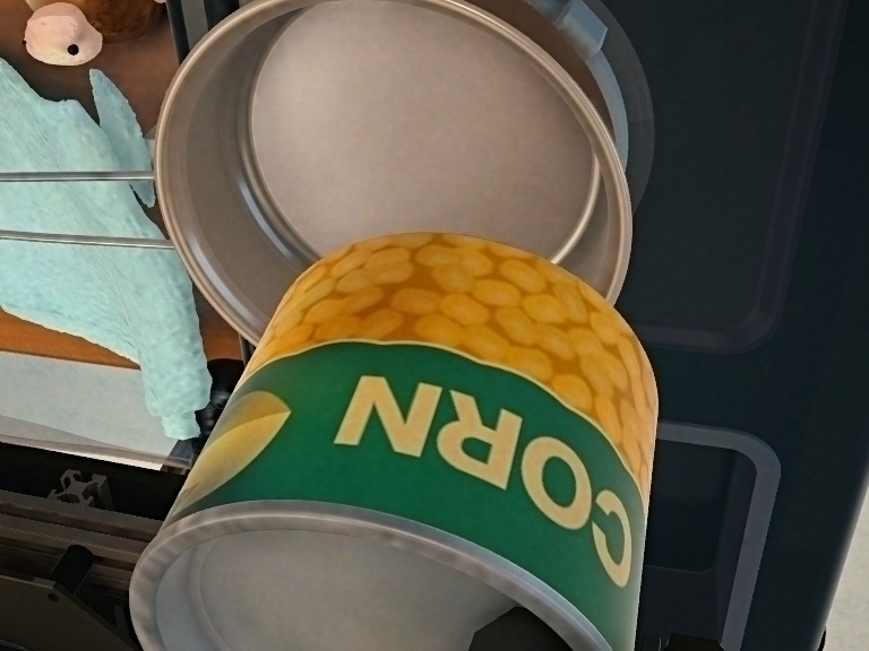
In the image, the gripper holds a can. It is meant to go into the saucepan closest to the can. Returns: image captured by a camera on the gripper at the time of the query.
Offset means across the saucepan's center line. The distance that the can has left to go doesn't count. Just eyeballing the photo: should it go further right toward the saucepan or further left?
It should go further left.
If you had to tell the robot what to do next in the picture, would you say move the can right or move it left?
I'd say move it left.
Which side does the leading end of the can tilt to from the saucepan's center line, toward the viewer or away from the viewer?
Toward
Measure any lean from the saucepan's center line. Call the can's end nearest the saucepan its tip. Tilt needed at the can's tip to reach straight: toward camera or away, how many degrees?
Away, 4.2°
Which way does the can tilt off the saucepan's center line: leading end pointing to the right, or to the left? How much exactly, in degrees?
Left, 1.4 degrees
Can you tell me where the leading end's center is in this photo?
(458, 389)
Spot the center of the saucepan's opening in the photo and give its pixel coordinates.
(384, 224)
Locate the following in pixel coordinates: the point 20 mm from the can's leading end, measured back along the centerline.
(431, 478)
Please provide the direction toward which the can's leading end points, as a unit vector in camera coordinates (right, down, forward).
[0.23, -0.65, 0.73]
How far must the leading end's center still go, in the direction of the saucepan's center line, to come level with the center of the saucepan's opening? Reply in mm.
39.9 mm
